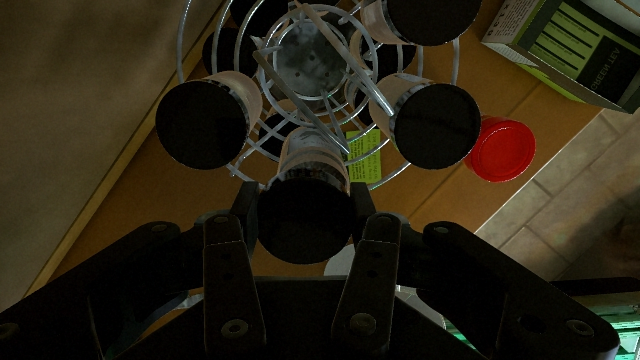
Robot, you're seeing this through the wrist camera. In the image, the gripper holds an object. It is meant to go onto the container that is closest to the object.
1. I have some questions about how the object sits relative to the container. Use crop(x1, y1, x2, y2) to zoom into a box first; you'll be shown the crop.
crop(210, 120, 400, 310)
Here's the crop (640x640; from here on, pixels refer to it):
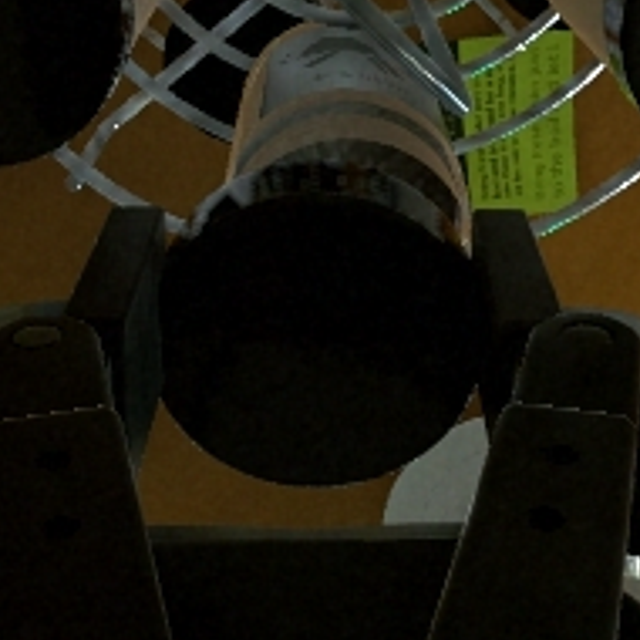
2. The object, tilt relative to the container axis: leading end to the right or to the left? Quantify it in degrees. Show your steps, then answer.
Leading end at (317, 306)
10 mm back along its center line: (317, 342)
If it were straight, that would be at (318, 337)
The difference has a component of 1.1 px to the left
At about 7.54 px/mm, that's 1.1 / 7.54 = 0.1 mm
Its rear end leans asin(0.1 / 10) = 1° that way, so its leading end points to the right
Final answer: 1° right
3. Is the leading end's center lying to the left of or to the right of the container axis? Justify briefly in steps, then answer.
Leading end at (317, 306), container at (345, 226)
Gap along the axis ≈ 39.0 mm
Pushed straight on, it lands at (316, 209)
Its miss has a component of 27.7 px to the left
Scale that way ≈ 5.9 px/mm
Offset = 27.7 / 5.9 = 4.7 mm
Final answer: left
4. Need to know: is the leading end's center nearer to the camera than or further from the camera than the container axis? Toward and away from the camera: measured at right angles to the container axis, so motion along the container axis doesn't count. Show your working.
Leading end at (317, 306), container at (345, 226)
Gap along the axis ≈ 39.0 mm
Pushed straight on, it lands at (316, 209)
Its miss has a component of 17.7 px nearer to the camera
Scale that way ≈ 5.52 px/mm
Offset = 17.7 / 5.52 = 3.2 mm
Final answer: nearer
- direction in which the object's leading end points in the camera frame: [-0.03, -0.40, 0.91]
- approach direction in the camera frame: [-0.04, -0.34, 0.94]
